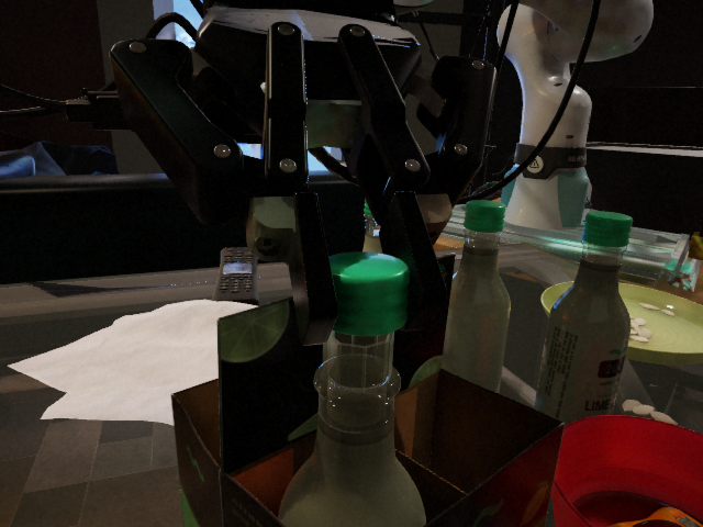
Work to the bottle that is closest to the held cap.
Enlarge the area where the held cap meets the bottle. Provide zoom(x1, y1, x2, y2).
zoom(270, 260, 410, 400)
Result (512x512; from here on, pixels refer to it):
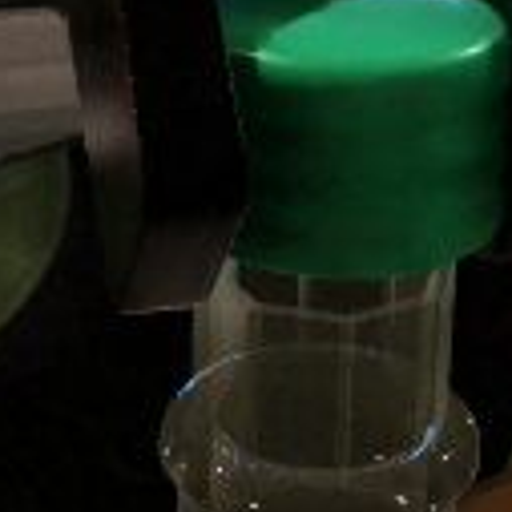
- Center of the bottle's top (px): (326, 261)
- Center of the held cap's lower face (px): (337, 213)
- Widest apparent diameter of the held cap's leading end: 327 px
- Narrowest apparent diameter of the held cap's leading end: 133 px
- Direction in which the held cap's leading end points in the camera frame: [-0.03, 0.95, 0.30]
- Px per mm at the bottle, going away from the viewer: 5.6
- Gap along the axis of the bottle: 2 mm
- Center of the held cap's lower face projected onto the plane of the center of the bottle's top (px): (336, 240)
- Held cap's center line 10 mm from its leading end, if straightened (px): (341, 95)
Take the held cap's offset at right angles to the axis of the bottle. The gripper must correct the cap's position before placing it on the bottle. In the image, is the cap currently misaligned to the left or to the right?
To the right
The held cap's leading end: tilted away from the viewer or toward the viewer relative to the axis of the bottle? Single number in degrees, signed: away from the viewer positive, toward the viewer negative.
0
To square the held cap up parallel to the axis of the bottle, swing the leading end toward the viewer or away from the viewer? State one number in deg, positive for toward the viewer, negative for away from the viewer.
0
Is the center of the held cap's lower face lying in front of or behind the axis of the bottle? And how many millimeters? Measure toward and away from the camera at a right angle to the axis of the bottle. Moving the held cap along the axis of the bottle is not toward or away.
Behind, 4 mm
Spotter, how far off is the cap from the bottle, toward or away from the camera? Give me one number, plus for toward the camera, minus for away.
-4 mm
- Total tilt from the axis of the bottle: 0°
